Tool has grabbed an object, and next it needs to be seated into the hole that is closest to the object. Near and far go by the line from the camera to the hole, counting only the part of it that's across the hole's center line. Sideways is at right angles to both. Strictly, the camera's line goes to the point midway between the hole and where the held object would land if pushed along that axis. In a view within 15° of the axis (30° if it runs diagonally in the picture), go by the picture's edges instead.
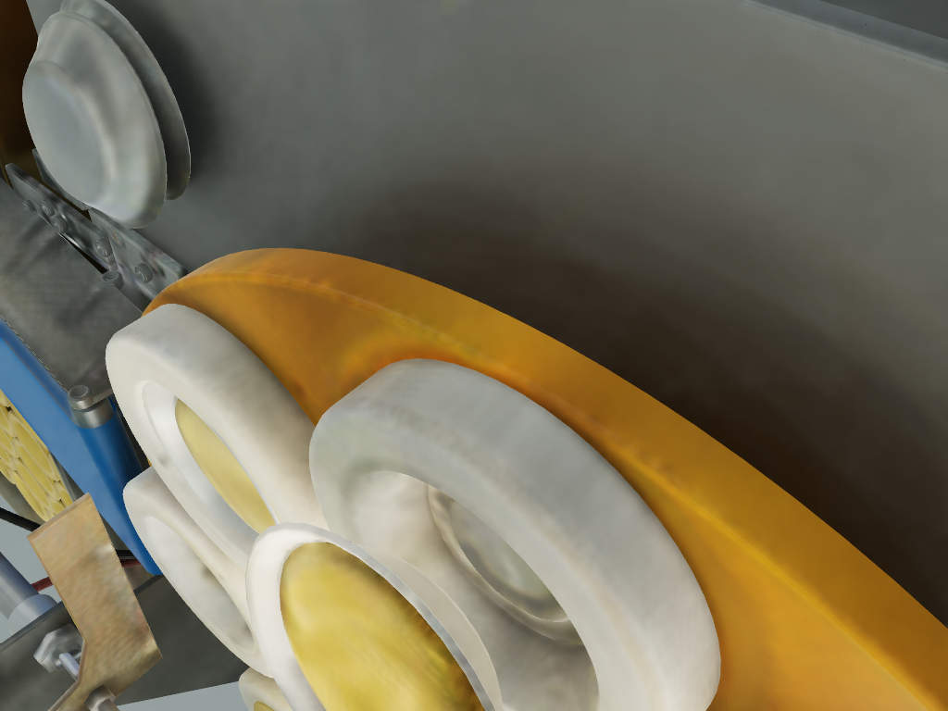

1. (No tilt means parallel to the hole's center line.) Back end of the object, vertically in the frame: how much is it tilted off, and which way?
3°, up

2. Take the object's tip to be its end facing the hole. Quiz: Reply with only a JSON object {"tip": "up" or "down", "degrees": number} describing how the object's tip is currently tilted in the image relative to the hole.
{"tip": "down", "degrees": 3}

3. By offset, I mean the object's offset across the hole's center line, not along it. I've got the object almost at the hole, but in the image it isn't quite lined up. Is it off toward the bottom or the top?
top

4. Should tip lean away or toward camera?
toward

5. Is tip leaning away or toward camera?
away

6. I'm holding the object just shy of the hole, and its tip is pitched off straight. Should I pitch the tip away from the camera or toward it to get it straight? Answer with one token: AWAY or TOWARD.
TOWARD
